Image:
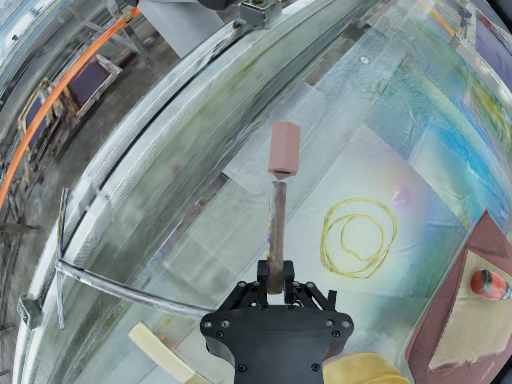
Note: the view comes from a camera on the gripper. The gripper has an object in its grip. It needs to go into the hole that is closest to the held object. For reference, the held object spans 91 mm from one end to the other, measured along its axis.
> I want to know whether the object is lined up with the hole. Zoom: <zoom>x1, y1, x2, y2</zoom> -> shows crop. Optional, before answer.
<zoom>230, 160, 330, 260</zoom>
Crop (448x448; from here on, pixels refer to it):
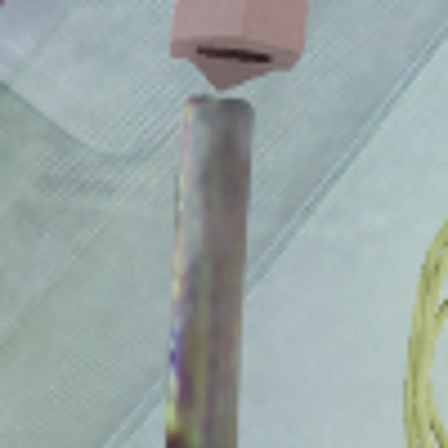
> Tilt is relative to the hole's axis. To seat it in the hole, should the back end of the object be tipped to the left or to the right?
left
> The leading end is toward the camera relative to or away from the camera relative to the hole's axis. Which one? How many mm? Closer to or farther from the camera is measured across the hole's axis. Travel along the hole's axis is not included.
Hard to tell from this view: probably between 9.0 mm toward and 5.0 mm away. I'd look again from closer, or from another side.
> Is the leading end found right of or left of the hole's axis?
left
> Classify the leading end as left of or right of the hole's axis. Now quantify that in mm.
left, 2.2 mm
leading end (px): (217,98)
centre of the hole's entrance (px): (234,54)
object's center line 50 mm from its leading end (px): (208,381)
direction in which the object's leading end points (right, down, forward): [0.04, -0.99, 0.13]
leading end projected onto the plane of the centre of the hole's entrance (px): (221,56)
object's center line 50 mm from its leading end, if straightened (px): (187,380)
